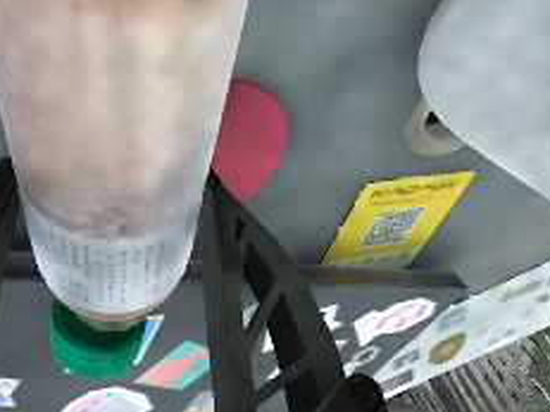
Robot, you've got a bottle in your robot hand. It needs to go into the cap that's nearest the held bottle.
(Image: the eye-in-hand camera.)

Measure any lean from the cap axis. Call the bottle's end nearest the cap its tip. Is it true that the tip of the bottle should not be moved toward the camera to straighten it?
No
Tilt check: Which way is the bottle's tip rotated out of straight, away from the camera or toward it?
The tip is rotated 20° away from the camera.
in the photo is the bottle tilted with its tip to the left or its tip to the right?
right
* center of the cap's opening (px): (99, 312)
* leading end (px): (112, 287)
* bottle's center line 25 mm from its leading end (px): (111, 258)
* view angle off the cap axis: 41 degrees
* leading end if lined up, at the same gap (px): (104, 278)
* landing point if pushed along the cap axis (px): (107, 321)
